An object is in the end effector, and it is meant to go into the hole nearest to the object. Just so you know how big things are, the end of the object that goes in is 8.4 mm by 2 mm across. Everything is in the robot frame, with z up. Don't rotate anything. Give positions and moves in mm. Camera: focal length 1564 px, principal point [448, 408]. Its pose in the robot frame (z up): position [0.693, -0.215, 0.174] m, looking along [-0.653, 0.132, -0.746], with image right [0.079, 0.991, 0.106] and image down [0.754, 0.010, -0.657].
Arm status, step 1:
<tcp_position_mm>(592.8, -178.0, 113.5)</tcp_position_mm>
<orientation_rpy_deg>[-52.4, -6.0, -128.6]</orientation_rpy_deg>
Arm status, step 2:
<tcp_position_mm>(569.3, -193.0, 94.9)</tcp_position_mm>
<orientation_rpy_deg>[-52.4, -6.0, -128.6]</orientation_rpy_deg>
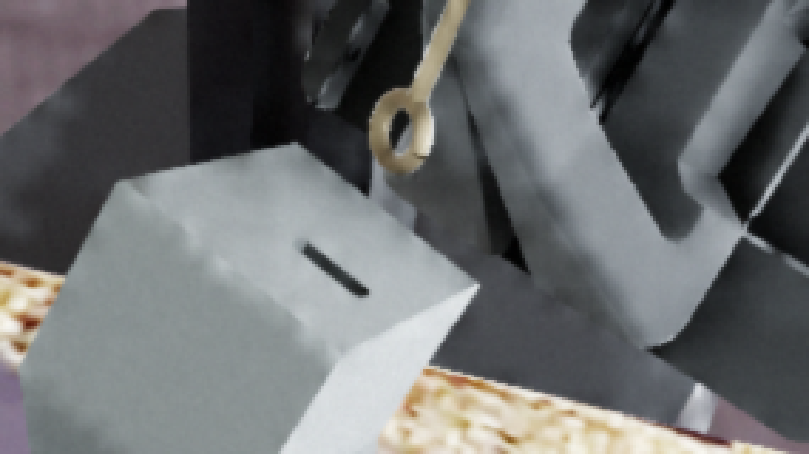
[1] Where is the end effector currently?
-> (569.3, -193.0, 94.9)
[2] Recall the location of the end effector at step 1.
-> (592.8, -178.0, 113.5)
